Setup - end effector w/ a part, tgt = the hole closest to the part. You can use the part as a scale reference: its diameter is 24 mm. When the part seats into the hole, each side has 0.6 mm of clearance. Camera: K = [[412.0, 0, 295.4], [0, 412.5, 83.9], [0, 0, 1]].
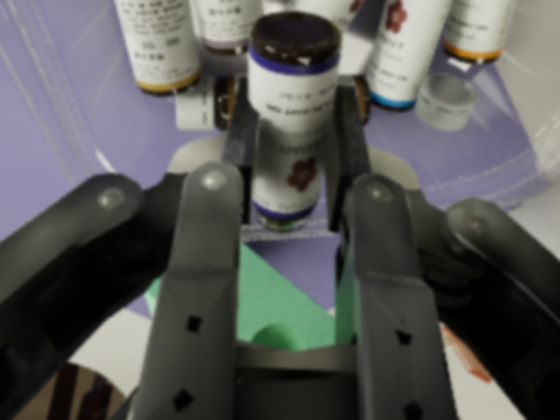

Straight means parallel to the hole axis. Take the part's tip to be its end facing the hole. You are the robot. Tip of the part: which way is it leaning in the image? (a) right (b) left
b

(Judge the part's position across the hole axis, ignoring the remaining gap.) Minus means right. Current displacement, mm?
-4.2 mm

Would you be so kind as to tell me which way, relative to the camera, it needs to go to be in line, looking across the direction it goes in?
Toward the camera
